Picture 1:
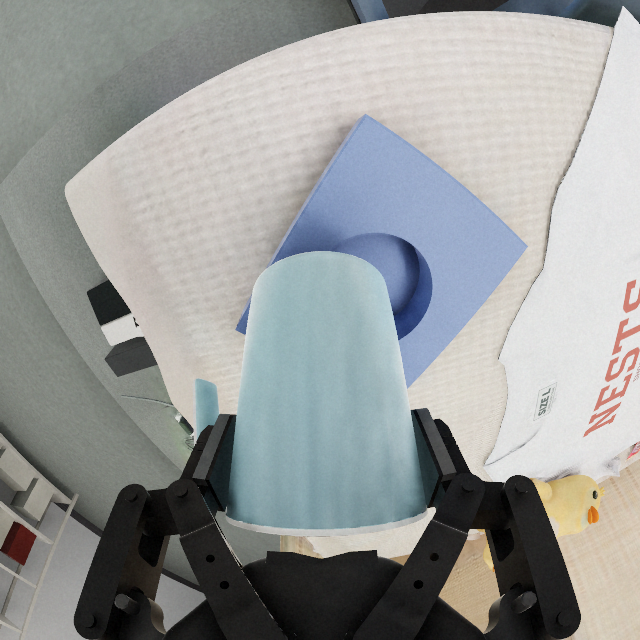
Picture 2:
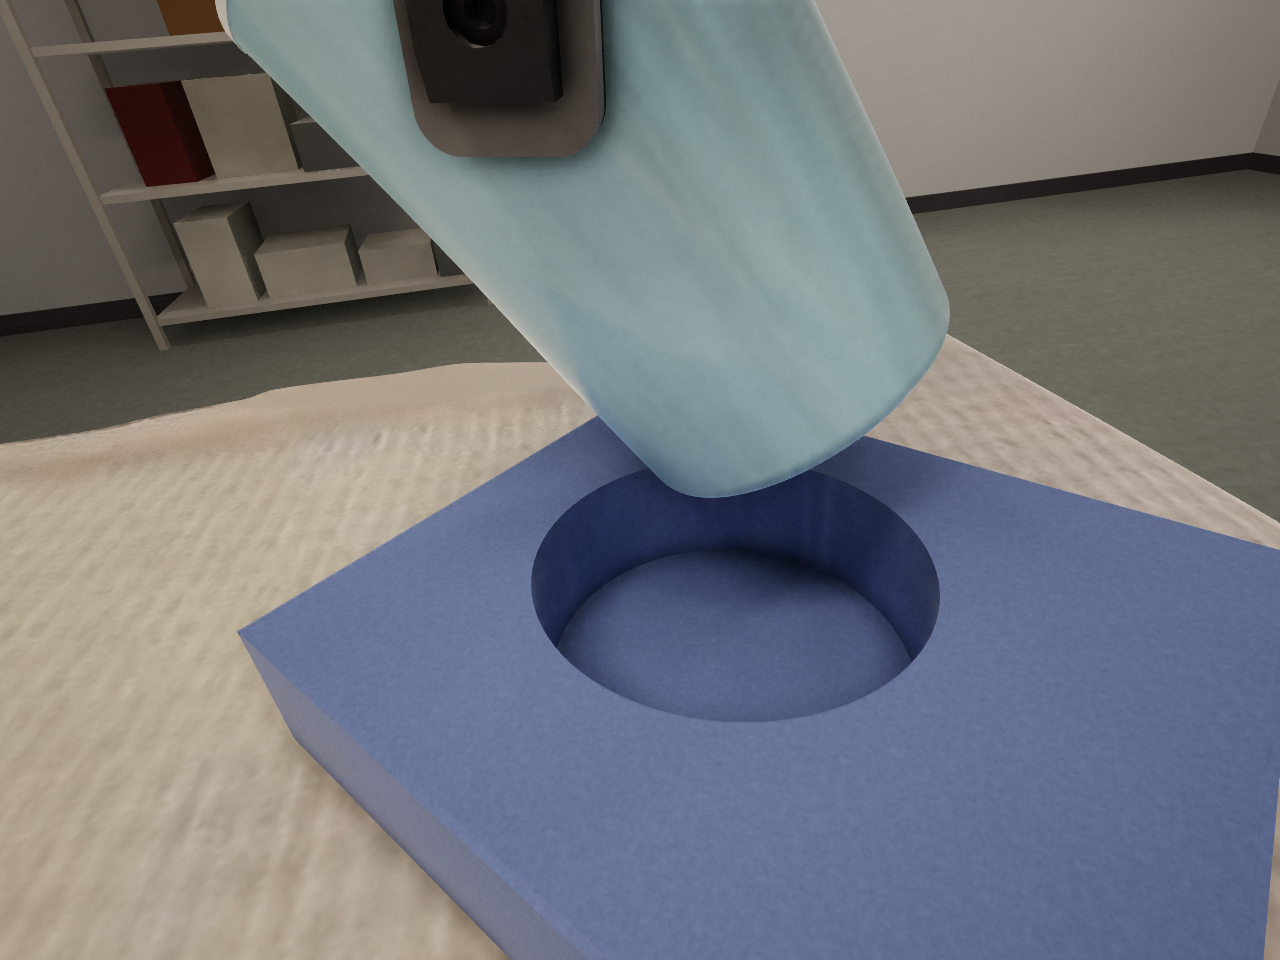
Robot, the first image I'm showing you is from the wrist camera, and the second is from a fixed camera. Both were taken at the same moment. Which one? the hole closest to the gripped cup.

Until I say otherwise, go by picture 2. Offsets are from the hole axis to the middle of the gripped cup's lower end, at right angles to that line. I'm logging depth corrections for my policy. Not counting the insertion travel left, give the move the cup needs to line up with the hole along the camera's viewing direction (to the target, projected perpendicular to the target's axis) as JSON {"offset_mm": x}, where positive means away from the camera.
{"offset_mm": -30}
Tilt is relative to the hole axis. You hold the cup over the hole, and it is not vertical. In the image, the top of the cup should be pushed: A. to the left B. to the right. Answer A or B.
B
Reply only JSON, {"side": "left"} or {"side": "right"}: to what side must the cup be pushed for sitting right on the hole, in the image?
{"side": "left"}
